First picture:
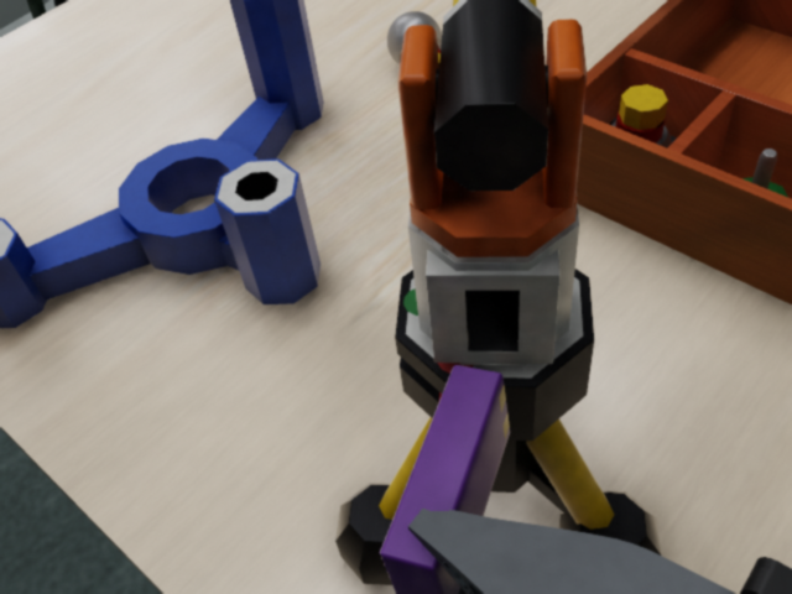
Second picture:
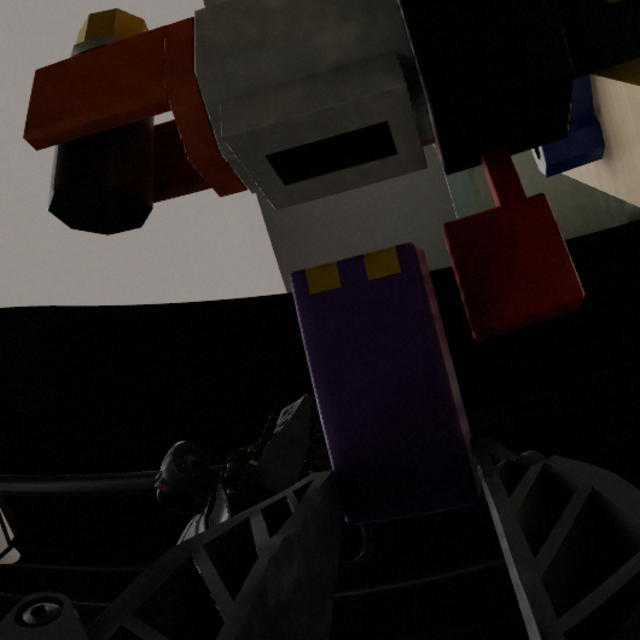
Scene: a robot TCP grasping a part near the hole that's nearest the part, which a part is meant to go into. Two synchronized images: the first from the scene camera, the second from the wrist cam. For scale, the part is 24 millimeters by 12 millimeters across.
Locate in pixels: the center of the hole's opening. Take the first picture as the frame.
(492, 322)
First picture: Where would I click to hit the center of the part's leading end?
(483, 397)
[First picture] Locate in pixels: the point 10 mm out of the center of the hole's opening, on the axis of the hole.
(492, 354)
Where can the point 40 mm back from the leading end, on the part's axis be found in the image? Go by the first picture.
(429, 549)
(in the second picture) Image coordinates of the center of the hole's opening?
(333, 155)
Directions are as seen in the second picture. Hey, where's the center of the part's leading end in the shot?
(356, 259)
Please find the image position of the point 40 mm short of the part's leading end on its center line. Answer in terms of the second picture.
(406, 464)
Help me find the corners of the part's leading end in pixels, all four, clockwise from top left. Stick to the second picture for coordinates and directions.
(286, 271), (413, 239), (423, 246), (307, 275)
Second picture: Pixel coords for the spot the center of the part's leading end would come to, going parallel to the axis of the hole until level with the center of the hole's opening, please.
(336, 159)
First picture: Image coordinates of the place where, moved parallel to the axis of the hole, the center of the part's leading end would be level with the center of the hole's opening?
(484, 322)
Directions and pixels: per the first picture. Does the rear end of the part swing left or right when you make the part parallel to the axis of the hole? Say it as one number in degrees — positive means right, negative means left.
15
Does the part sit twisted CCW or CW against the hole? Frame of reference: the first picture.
It sits twisted 5° CCW.
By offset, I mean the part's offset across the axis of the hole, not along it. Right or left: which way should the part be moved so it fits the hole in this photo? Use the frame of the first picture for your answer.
right
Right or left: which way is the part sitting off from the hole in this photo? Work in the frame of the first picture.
left
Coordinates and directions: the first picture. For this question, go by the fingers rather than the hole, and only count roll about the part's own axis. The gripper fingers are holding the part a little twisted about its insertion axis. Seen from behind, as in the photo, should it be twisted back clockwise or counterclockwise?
Clockwise
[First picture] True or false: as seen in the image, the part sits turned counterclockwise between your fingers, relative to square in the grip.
True
